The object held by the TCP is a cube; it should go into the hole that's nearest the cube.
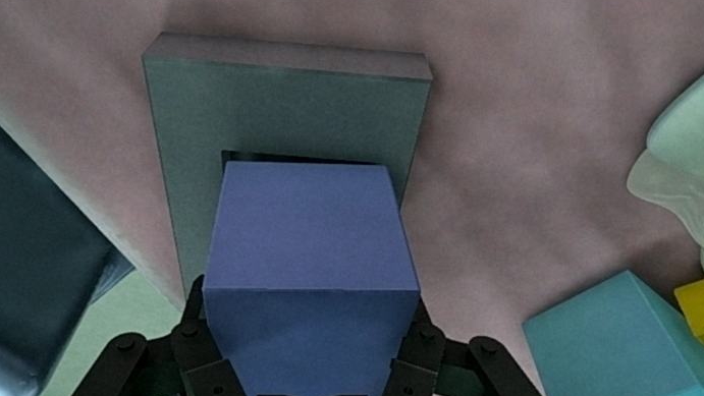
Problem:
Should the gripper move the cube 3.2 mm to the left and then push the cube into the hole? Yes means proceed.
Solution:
No. Tilt the cube's back end 5° to the left, pivoting on its leading end. Then make that move, and push it straight in.
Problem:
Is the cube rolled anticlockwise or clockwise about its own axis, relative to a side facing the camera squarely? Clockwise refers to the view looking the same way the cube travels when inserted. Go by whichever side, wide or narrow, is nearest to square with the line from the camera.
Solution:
Clockwise
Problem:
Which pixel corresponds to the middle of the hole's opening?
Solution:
(297, 220)
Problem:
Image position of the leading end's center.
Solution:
(303, 225)
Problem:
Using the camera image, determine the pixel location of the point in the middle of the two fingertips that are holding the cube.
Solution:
(304, 283)
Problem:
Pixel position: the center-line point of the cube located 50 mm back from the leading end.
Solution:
(306, 314)
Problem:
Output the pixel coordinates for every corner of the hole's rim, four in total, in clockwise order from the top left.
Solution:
(220, 149), (382, 163), (359, 277), (229, 265)
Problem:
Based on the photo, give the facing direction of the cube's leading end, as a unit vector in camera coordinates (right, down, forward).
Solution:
[-0.03, -0.64, 0.76]
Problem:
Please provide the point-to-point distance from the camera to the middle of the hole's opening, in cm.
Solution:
21.5 cm
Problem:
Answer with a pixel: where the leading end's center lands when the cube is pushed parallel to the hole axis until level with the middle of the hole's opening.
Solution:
(304, 220)
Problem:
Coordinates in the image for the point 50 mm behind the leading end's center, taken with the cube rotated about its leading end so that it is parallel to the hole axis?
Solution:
(294, 314)
